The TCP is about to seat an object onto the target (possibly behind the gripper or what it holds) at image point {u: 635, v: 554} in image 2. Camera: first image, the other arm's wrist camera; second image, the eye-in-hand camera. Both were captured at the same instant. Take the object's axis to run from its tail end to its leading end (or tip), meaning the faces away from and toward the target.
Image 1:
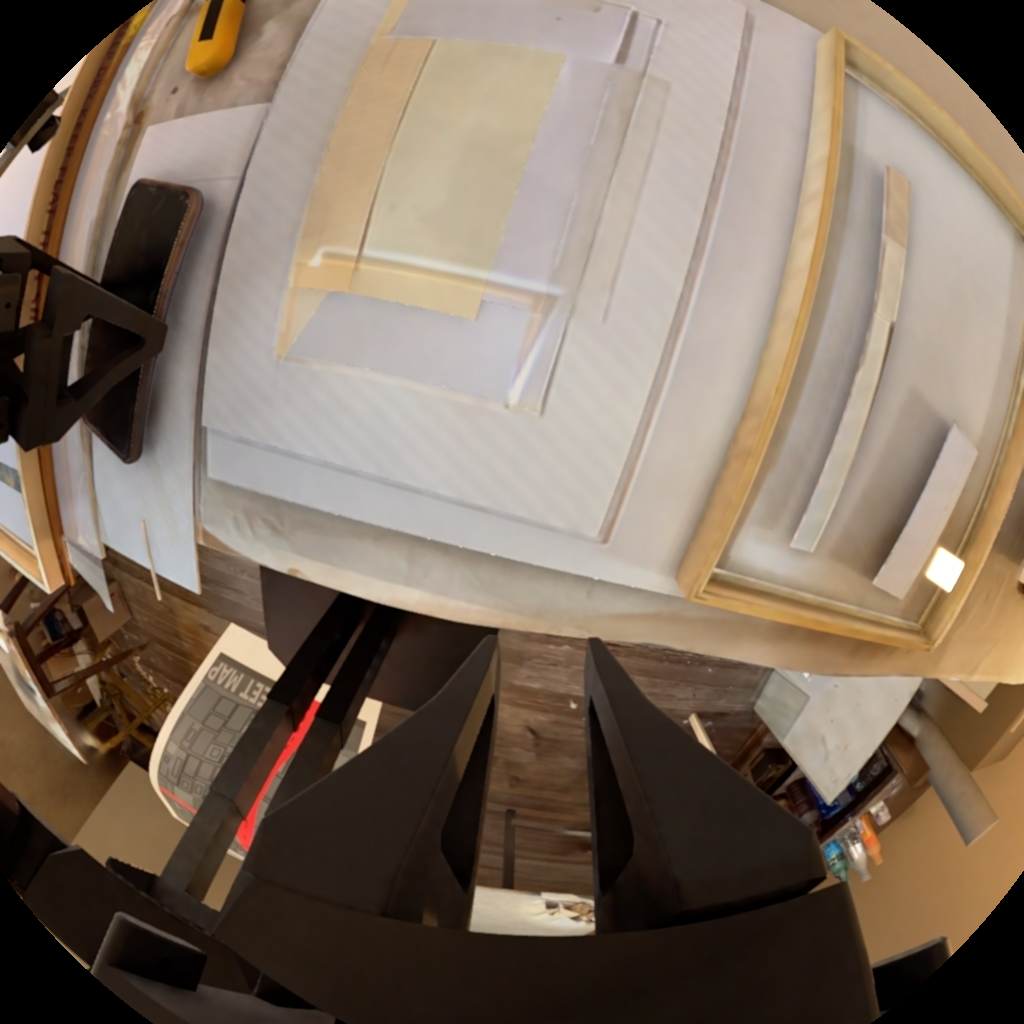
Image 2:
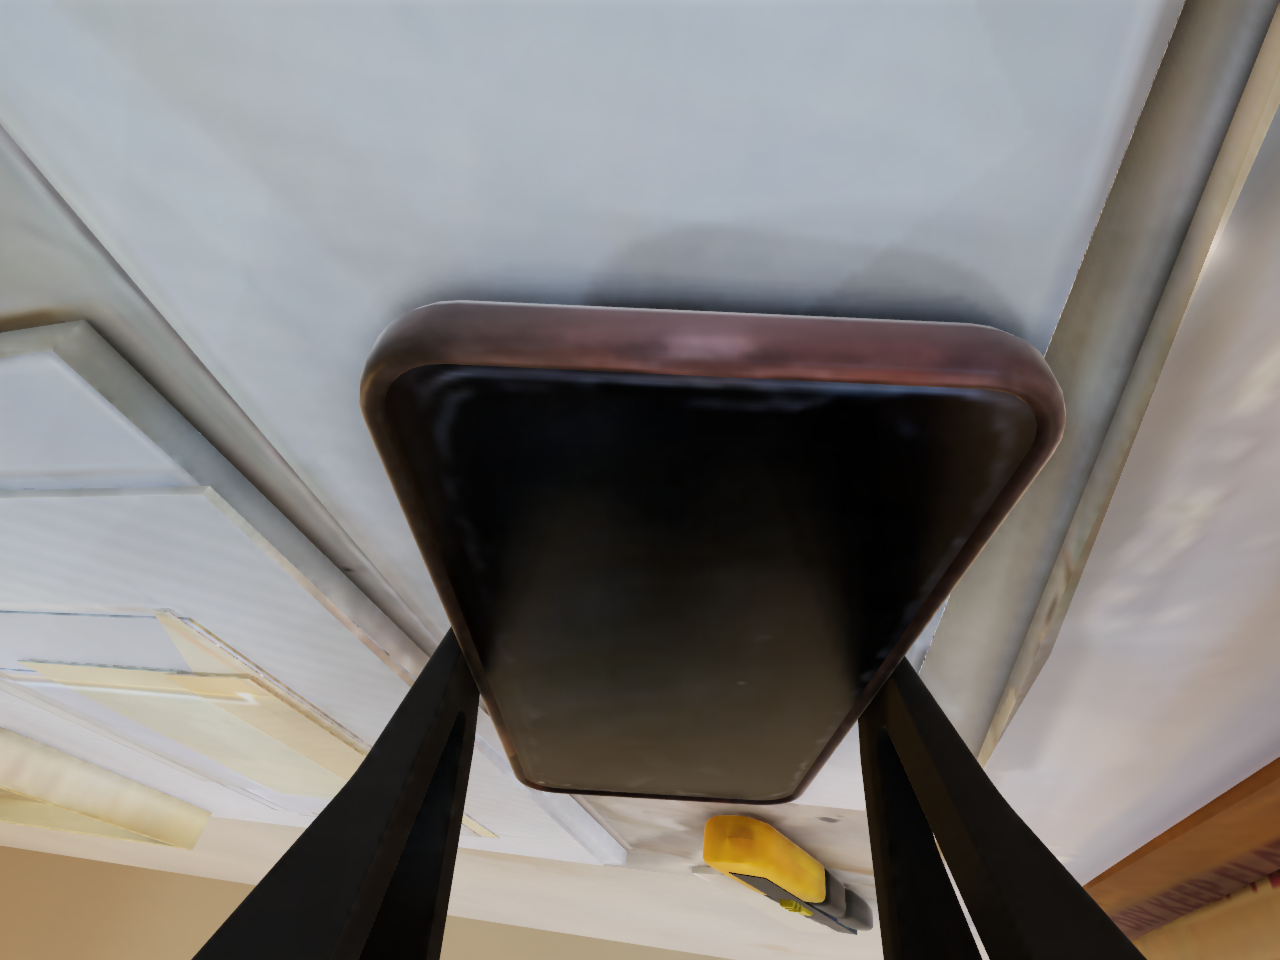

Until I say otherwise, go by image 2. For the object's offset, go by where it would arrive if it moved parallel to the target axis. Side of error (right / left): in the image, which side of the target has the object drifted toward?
Right
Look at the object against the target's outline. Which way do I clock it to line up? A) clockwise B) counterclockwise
B
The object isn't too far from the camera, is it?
Yes, it is.
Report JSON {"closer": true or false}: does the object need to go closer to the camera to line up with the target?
{"closer": true}
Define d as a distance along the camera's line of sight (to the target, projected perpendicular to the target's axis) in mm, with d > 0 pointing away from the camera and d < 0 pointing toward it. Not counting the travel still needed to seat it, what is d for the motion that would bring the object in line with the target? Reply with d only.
-19.7
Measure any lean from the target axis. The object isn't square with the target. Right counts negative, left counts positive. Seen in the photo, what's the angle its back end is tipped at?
-5°
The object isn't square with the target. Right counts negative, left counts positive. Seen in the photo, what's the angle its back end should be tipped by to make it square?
5°
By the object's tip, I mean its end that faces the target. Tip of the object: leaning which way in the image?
Left
